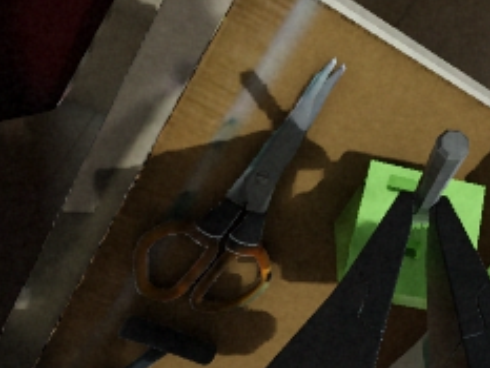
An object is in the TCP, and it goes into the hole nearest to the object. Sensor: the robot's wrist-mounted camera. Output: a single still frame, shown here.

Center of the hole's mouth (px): [397, 246]
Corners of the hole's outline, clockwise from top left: [376, 232], [422, 242], [419, 259], [372, 250]
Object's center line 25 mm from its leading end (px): [418, 210]
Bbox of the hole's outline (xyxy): [372, 232, 422, 259]
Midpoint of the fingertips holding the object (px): [425, 199]
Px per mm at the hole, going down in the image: 2.3
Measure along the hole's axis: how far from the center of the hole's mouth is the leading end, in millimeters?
Unclear when looking along the axis: about 19 to 42 mm. A side view would help.
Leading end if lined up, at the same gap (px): [410, 225]
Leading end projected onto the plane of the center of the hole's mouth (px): [398, 244]
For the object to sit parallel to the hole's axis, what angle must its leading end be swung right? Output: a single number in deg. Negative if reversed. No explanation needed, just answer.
-3
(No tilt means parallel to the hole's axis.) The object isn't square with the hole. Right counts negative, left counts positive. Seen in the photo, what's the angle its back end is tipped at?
3°
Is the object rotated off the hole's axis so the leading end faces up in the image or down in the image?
Up
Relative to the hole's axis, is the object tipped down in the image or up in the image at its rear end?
Down
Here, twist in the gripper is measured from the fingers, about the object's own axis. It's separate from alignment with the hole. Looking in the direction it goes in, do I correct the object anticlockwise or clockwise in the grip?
clockwise
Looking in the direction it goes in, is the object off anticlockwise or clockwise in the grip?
anticlockwise
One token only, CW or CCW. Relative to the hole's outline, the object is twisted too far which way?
CCW
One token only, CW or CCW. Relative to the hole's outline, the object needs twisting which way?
CW
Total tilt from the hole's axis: 5°
